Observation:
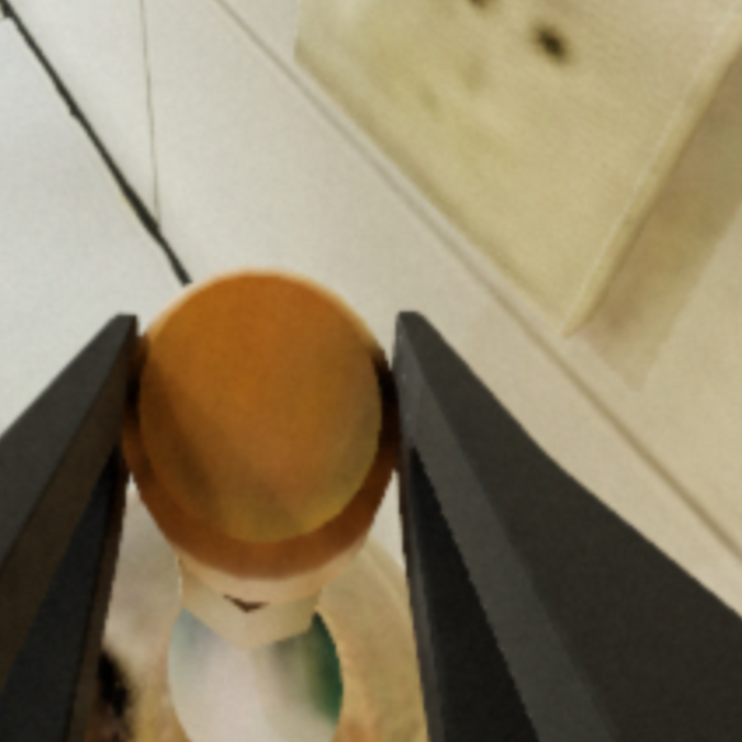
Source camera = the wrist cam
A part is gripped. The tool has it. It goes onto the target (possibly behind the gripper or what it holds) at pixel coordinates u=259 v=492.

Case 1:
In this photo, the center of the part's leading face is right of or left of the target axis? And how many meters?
0.0000 m

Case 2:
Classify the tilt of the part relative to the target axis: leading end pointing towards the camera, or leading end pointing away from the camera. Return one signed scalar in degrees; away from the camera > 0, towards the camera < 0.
6.2

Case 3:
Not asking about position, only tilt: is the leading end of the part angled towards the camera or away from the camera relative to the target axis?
Away

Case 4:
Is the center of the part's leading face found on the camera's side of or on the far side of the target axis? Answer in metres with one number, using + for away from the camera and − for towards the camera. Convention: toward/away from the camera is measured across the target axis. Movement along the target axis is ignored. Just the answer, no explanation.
0.0017

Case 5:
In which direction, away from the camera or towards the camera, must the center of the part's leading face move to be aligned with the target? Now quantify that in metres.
Towards, 0.0017 m
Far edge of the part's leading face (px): (279, 333)
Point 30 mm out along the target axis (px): (269, 411)
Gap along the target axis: 0.0098 m
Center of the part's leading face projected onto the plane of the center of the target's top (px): (261, 479)
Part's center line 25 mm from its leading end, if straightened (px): (273, 381)
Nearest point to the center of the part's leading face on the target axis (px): (262, 469)
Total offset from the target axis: 0.0017 m
